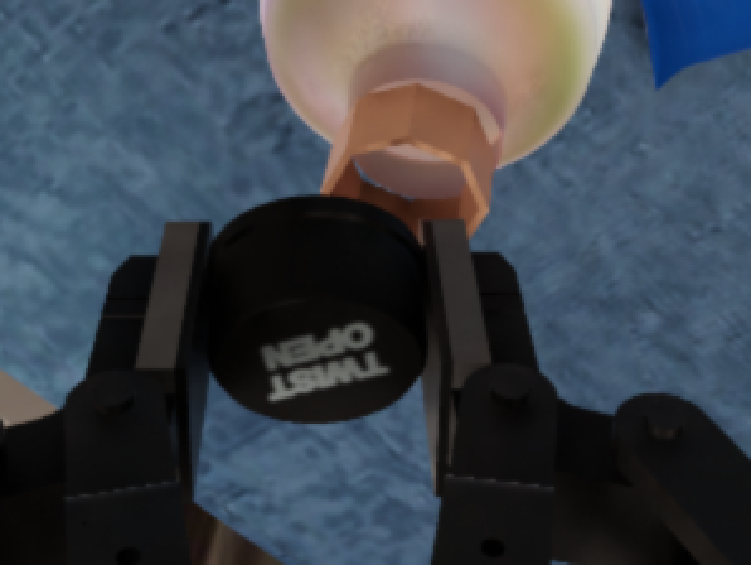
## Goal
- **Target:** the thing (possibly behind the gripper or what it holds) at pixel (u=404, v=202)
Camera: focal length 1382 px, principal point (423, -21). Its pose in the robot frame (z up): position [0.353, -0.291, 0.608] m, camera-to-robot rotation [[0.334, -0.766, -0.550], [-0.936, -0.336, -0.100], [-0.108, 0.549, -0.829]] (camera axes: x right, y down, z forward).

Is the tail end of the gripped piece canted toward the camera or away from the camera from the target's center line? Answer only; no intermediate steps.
away
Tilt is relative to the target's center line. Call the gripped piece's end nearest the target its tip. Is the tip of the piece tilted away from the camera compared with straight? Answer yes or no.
no
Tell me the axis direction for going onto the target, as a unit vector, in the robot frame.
[0.00, 0.00, -1.00]
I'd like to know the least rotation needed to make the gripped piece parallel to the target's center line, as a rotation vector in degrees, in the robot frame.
[-11, 2, 0]
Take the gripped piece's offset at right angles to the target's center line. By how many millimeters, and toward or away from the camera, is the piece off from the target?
1.0 mm toward the camera.
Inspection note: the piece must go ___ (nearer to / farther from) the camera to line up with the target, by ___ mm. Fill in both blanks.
Farther from, 1.0 mm
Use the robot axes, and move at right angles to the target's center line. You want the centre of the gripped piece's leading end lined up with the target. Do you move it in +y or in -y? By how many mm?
11.4 mm -y
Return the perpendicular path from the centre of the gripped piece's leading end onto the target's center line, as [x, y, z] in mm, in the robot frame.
[0.9, -11.4, 0.0]
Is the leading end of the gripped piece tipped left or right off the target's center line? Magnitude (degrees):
10 degrees left
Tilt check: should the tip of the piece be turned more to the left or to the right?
right
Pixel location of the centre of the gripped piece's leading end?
(315, 268)
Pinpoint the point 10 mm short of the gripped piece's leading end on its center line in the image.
(315, 323)
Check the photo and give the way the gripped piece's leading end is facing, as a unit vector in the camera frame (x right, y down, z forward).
[-0.06, -0.63, 0.77]
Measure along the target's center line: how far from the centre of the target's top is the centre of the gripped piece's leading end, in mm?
19.1 mm
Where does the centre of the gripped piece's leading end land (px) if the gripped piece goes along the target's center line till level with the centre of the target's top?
(336, 183)
